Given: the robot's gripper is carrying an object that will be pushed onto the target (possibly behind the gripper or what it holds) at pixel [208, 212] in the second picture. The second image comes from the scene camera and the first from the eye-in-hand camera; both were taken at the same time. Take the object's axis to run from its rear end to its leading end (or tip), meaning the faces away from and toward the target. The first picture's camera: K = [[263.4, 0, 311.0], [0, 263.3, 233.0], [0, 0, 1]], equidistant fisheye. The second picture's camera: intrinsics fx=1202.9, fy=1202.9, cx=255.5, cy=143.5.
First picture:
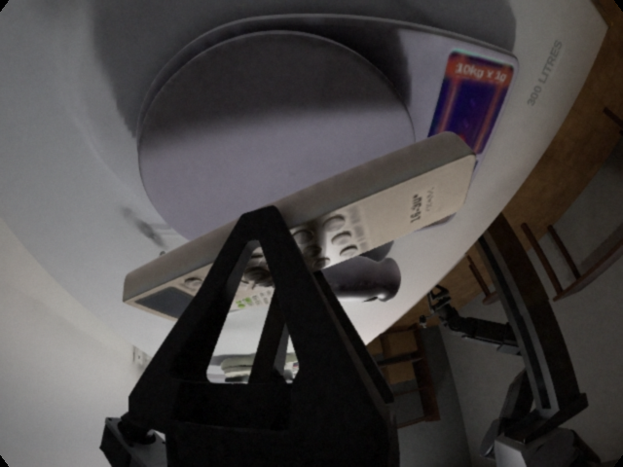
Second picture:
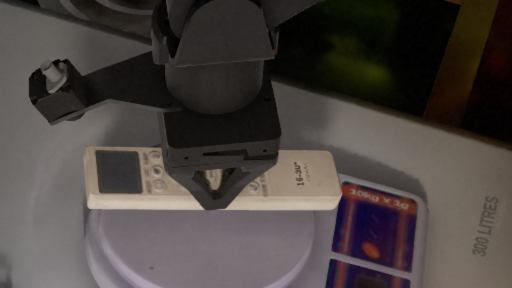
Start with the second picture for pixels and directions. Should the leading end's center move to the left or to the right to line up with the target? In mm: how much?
Left, 0.2 mm
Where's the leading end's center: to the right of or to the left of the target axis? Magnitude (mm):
Right, 0.2 mm
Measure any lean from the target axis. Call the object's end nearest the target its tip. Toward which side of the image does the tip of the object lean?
Left
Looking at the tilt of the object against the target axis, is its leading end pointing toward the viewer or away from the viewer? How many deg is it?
Away, 5°
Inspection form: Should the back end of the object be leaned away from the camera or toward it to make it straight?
The back end should be leaned 5° away from the camera.
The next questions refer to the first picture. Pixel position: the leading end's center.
(281, 226)
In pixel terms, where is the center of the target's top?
(278, 186)
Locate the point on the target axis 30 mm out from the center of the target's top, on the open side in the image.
(280, 232)
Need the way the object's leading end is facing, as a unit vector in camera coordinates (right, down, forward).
[-0.26, -0.80, 0.55]
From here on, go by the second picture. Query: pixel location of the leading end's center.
(211, 188)
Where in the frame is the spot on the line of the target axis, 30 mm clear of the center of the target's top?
(211, 181)
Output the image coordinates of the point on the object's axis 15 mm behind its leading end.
(215, 174)
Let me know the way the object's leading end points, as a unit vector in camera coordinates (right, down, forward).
[-0.22, 0.63, 0.75]
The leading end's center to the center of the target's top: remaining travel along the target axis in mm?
25.3 mm
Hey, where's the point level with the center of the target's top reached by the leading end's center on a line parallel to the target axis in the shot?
(208, 214)
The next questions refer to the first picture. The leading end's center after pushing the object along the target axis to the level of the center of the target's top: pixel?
(279, 188)
